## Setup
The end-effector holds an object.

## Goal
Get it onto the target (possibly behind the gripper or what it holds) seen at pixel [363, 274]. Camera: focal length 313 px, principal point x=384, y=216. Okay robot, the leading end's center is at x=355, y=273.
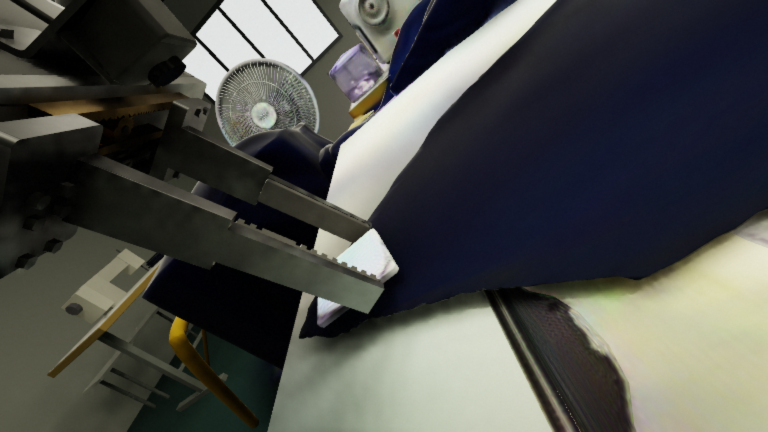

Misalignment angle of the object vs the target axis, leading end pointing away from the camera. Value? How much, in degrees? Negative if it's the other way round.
0
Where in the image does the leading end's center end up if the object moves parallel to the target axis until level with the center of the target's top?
x=359, y=277
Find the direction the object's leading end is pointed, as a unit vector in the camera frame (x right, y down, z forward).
[0.64, 0.66, 0.39]
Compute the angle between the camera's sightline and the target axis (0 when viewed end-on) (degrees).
62°
